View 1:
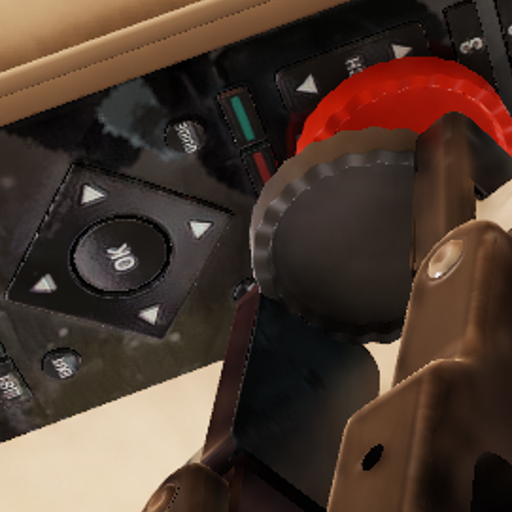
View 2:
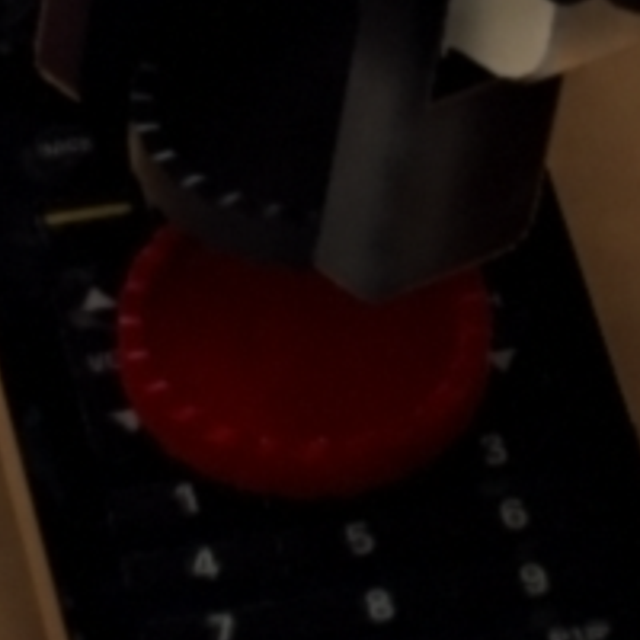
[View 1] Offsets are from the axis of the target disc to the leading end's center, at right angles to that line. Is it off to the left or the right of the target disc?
left
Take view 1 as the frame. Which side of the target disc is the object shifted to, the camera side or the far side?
The camera side, 3.4 mm.
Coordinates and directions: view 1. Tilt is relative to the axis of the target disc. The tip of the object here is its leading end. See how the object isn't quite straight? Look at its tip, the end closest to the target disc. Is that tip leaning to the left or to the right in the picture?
Right
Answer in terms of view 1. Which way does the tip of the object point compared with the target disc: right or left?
Right
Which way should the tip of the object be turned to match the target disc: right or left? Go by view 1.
Left
